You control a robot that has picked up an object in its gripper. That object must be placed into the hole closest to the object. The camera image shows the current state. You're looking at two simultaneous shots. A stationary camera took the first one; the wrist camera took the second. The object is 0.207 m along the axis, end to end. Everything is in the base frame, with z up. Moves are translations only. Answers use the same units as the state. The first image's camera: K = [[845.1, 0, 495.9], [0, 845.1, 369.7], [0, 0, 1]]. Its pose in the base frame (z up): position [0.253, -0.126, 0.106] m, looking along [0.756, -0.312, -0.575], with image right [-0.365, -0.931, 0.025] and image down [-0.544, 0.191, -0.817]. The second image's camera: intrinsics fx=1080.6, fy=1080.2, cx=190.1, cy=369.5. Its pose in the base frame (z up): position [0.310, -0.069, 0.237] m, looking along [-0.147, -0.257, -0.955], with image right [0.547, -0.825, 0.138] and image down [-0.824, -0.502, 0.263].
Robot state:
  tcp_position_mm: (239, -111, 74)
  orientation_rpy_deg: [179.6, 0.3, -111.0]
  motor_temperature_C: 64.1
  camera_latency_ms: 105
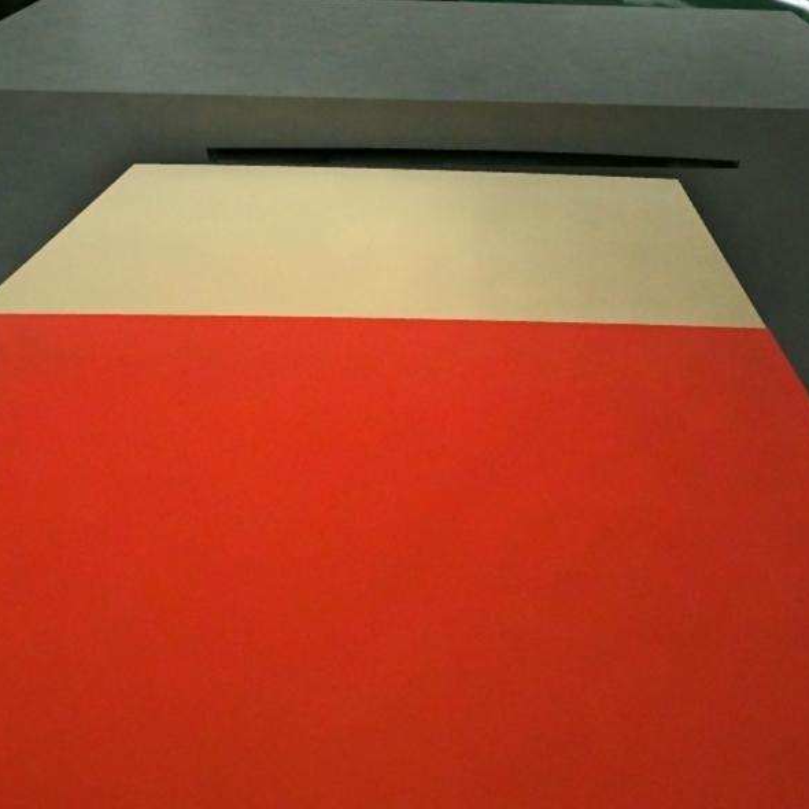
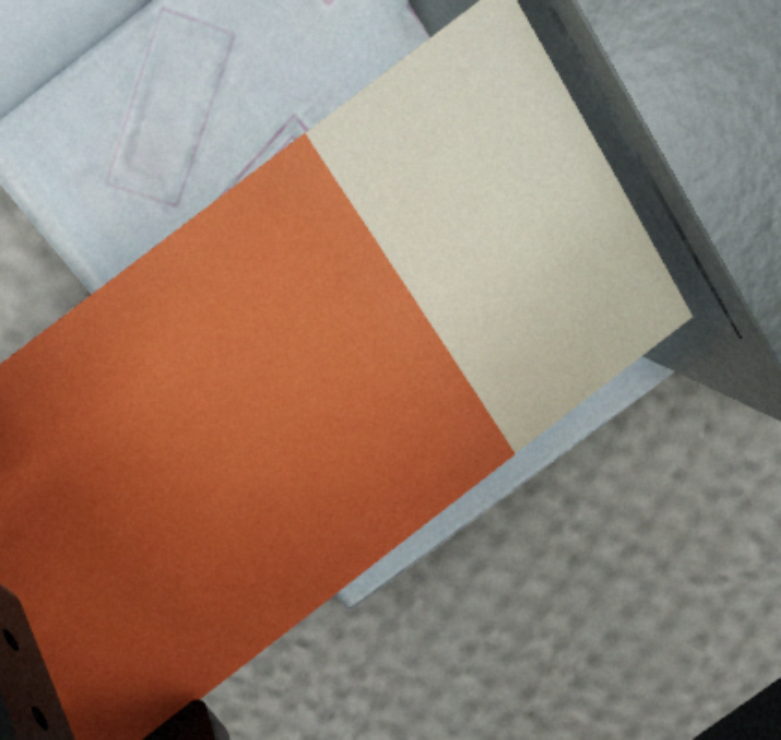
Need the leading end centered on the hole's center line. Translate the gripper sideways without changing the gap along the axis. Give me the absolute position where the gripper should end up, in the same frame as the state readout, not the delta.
(236, -119, 74)
